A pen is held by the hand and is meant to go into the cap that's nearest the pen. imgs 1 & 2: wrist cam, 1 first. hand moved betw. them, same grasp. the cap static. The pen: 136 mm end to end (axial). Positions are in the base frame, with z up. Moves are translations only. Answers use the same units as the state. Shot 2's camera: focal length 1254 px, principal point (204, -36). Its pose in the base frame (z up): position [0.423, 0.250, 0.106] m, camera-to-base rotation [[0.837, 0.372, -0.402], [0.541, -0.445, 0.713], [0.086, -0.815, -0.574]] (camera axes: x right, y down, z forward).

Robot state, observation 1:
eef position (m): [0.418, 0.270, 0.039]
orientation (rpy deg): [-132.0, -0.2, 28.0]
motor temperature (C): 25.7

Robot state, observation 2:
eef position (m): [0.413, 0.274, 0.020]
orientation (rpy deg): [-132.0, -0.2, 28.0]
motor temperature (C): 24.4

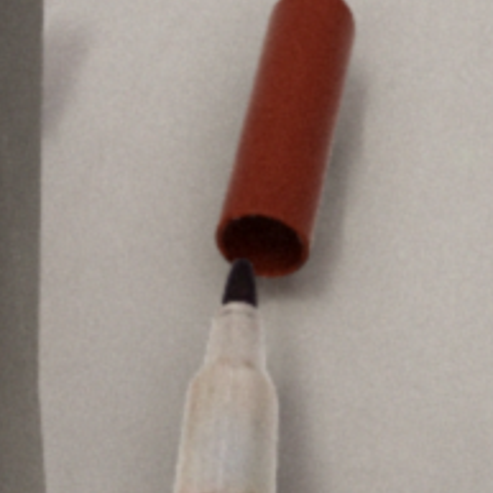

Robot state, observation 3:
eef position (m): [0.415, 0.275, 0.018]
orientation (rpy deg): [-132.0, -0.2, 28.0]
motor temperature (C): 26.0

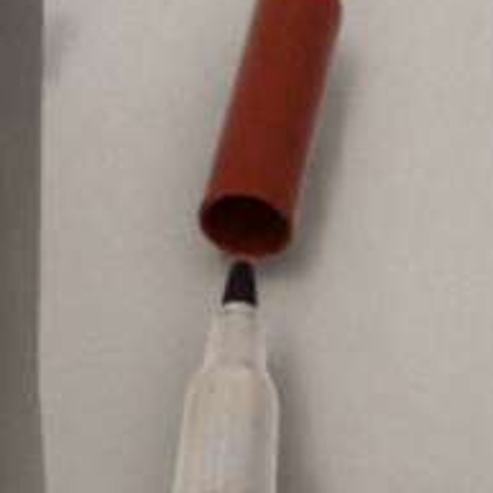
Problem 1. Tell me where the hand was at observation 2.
[0.413, 0.274, 0.020]
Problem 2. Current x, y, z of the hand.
[0.415, 0.275, 0.018]
